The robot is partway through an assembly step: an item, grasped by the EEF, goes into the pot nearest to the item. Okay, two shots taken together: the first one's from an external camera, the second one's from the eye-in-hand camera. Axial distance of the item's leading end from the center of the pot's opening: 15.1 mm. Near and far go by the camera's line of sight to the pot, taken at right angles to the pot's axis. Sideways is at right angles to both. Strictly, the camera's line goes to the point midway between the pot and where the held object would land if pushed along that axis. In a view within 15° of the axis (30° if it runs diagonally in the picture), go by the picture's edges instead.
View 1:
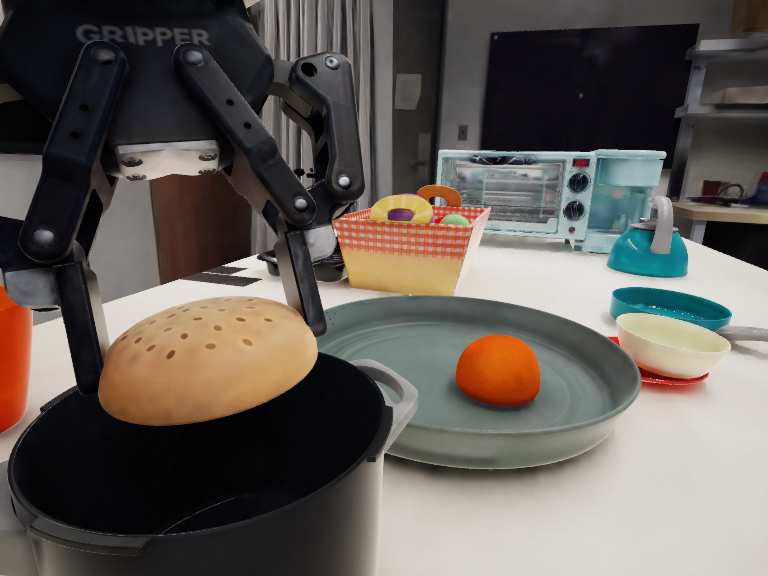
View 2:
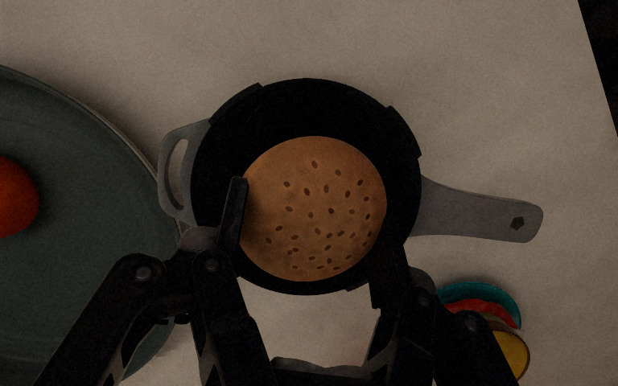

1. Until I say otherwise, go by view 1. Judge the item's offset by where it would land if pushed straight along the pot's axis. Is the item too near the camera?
Yes

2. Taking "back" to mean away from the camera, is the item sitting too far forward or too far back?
too far forward

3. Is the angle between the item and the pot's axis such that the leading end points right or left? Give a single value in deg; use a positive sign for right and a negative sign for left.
5

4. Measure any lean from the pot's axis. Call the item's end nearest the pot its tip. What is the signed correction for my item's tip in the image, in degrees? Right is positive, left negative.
-5°

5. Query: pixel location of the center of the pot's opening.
(220, 408)

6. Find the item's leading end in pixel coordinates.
(217, 369)

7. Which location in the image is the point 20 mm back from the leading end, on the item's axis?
(207, 312)

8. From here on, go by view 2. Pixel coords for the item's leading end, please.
(309, 208)

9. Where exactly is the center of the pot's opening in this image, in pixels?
(307, 198)

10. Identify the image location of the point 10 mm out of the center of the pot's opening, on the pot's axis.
(307, 206)

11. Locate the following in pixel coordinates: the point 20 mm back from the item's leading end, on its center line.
(314, 229)

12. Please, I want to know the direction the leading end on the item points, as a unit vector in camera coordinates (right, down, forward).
[-0.10, -0.38, 0.92]

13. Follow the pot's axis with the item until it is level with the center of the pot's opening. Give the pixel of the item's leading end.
(308, 196)

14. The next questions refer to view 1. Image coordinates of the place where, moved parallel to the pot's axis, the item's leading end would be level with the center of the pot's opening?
(220, 410)

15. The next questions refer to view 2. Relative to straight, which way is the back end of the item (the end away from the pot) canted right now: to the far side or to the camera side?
Far side

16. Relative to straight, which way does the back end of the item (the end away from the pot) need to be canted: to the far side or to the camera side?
Camera side
